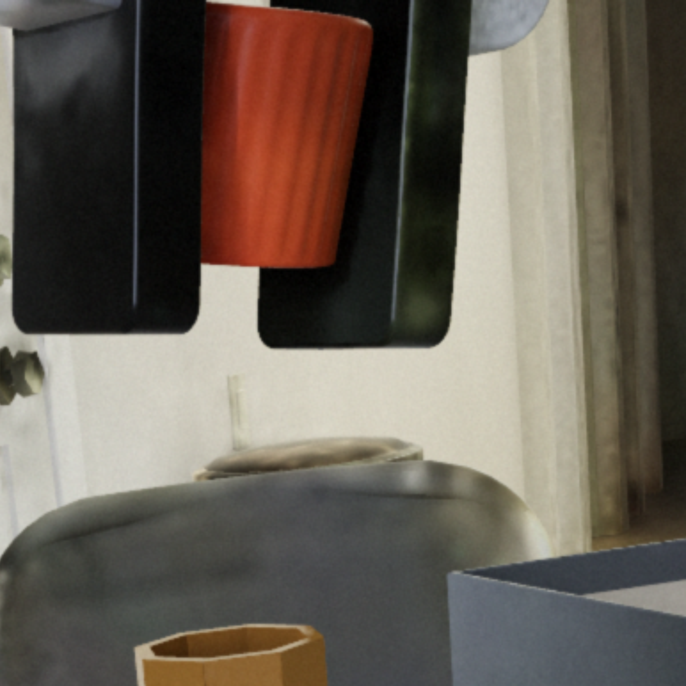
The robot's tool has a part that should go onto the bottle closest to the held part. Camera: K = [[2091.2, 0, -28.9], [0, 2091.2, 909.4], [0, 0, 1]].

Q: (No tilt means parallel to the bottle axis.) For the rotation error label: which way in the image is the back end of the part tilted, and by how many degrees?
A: Right, 11°

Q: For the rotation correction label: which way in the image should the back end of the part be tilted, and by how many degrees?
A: Left, 11°

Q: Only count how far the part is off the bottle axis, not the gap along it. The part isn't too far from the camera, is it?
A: Yes, it is.

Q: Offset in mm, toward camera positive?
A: -2 mm

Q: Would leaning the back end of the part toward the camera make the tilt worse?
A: Yes

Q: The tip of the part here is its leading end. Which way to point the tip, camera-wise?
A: Toward the camera.

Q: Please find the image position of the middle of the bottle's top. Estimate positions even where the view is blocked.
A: (227, 641)

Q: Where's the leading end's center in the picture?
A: (209, 255)

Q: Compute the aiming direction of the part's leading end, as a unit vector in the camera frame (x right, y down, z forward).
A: [-0.06, 0.93, 0.37]

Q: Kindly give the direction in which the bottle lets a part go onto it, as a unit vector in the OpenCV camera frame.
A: [0.12, 0.95, 0.28]

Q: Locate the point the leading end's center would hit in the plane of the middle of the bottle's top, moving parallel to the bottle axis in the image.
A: (241, 636)

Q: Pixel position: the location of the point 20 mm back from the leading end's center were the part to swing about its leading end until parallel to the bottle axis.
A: (190, 27)

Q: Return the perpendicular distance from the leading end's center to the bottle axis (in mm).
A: 3 mm
